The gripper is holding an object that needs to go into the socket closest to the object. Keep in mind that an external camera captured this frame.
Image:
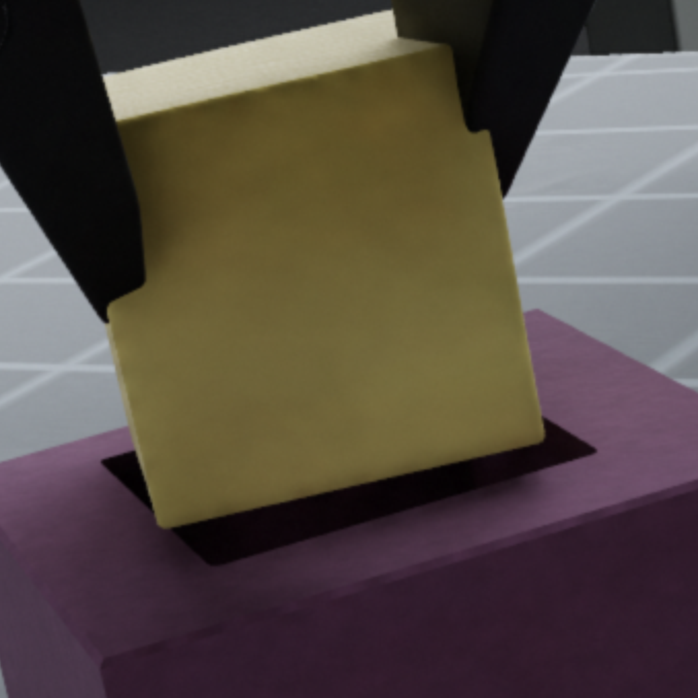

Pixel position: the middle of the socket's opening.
(336, 456)
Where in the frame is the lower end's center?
(326, 438)
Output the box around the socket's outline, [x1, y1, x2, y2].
[99, 359, 601, 569]
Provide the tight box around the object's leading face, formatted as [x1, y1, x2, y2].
[131, 354, 548, 534]
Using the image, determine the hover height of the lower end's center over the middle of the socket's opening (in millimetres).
2
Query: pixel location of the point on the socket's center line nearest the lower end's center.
(332, 436)
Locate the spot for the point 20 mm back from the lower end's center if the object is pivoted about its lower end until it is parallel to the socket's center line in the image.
(283, 227)
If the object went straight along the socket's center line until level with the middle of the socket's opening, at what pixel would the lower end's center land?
(330, 459)
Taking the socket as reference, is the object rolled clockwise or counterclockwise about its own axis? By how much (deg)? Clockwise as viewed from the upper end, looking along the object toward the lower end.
11 degrees clockwise
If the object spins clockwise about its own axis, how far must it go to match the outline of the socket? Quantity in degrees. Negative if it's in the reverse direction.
-11
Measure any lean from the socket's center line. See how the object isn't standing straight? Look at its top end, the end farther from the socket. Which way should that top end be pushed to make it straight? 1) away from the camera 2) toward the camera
2
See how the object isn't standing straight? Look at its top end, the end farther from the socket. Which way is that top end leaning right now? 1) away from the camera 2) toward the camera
1
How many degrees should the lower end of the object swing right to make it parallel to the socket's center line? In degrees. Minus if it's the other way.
0
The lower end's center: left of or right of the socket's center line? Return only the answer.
left
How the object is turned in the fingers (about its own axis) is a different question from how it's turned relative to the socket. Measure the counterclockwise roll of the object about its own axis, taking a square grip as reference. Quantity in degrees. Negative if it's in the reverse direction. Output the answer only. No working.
-9
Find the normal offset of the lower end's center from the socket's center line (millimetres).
1
